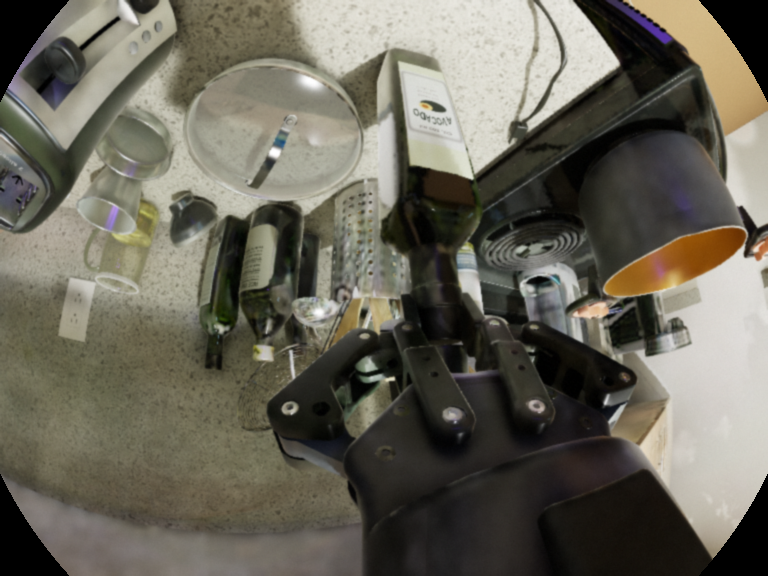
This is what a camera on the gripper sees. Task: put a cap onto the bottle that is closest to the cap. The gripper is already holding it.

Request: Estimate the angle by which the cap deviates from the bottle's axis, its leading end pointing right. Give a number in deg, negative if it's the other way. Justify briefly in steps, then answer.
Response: Leading end at [439, 348]
10 mm back along its center line: [440, 366]
If it were straight, that would be at [440, 366]
The difference has a component of 0.1 px left
At about 1.87 px/mm, that's 0.1 / 1.87 = 0.1 mm
Its tail end leans asin(0.1 / 10) = 1° that way, so its leading end points right
So: 1
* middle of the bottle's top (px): [439, 342]
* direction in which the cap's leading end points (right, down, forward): [-0.02, -0.94, 0.33]
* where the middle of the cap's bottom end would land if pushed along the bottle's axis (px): [439, 342]
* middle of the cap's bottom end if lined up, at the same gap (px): [439, 348]
